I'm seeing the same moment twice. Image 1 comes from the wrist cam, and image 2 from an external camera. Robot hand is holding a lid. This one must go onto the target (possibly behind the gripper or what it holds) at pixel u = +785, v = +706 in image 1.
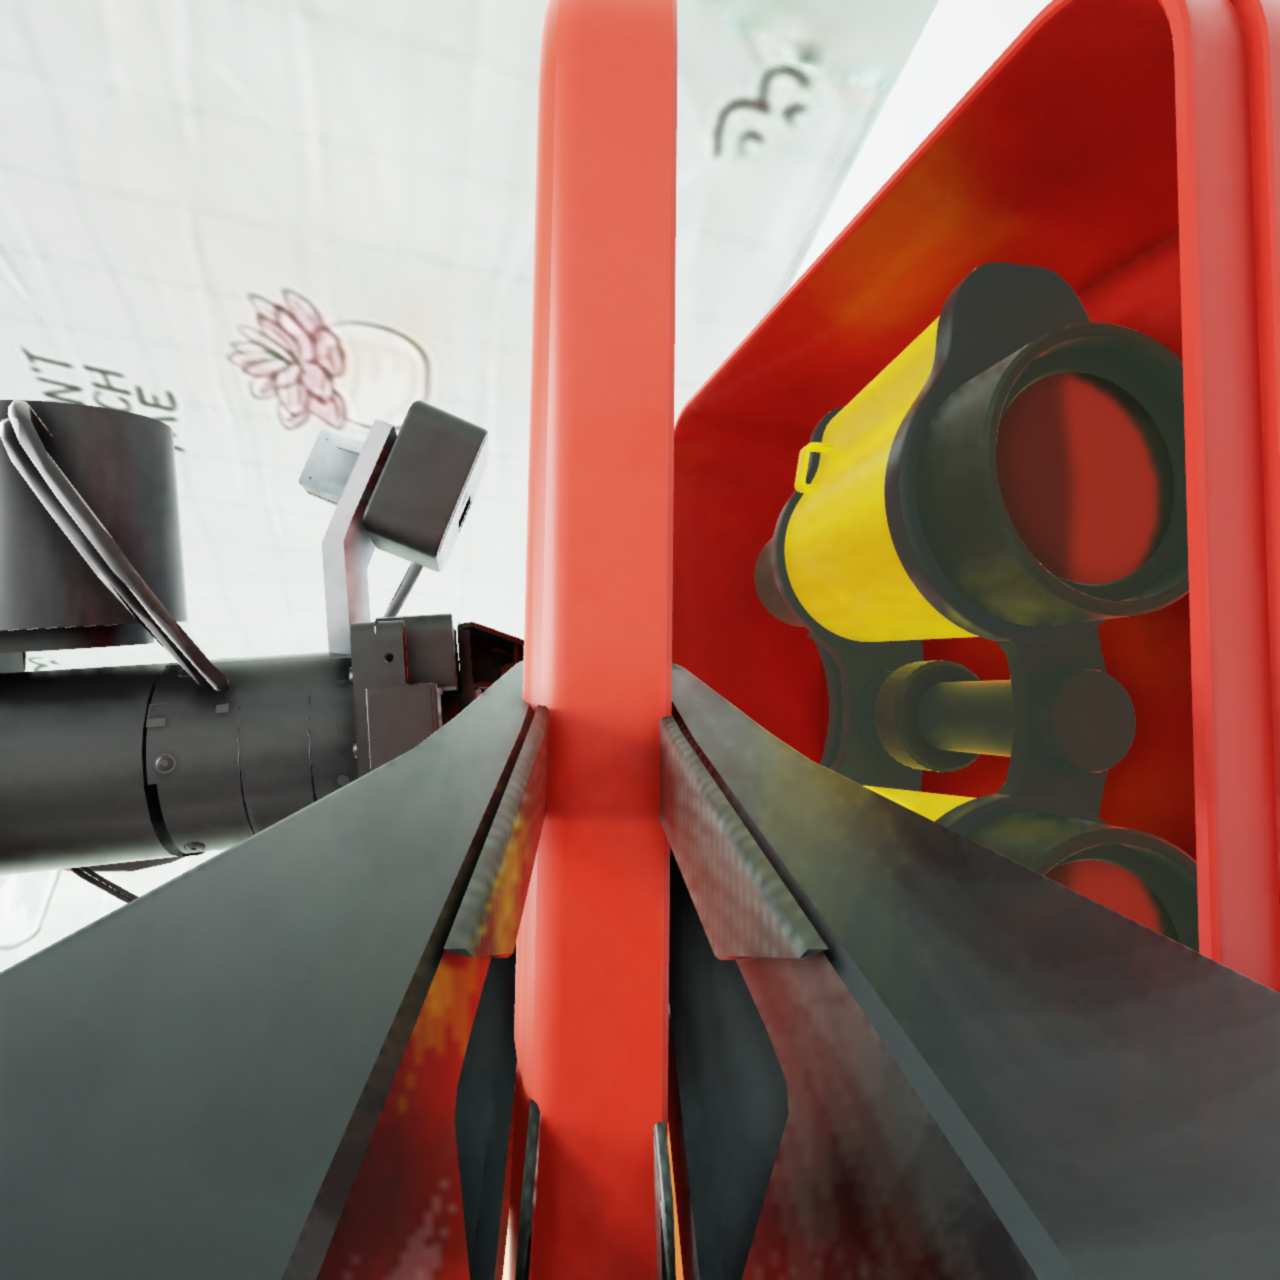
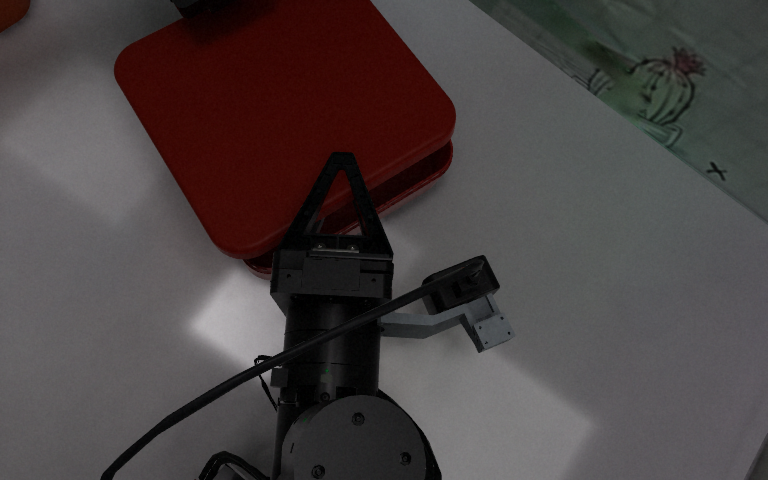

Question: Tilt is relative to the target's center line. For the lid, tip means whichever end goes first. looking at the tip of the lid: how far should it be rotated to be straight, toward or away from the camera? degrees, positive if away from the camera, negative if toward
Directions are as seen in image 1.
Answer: +14°

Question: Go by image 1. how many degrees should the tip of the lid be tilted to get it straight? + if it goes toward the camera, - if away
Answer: -14°

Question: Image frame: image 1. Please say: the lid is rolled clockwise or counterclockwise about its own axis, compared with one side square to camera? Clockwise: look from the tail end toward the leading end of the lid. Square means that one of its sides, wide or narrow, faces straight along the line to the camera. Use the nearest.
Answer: clockwise

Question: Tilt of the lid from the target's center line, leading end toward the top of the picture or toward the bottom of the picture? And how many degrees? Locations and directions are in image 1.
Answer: 1 deg up

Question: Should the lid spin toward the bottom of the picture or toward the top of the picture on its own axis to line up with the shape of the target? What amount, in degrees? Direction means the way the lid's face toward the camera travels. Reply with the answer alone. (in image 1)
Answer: 0 deg

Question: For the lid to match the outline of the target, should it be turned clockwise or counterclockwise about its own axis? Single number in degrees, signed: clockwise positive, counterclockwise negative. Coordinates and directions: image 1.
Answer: 0

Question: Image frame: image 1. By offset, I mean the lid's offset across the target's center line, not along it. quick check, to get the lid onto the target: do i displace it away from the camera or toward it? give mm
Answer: toward the camera, 7.9 mm
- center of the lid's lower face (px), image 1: [642, 748]
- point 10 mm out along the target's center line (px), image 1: [739, 704]
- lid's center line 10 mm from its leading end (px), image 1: [592, 748]
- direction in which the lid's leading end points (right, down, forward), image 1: [1.00, 0.01, 0.02]
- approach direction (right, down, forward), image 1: [0.96, 0.06, 0.27]
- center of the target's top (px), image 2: [301, 115]
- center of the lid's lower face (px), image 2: [284, 98]
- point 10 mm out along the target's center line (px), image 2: [301, 110]
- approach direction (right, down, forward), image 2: [-0.15, 0.15, 0.98]
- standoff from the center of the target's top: 27.2 mm
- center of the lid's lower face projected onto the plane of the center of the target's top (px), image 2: [284, 112]
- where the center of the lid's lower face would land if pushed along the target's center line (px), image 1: [767, 751]

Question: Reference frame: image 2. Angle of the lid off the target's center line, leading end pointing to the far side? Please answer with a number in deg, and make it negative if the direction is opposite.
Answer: -12

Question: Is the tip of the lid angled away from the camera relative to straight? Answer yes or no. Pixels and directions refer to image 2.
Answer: no
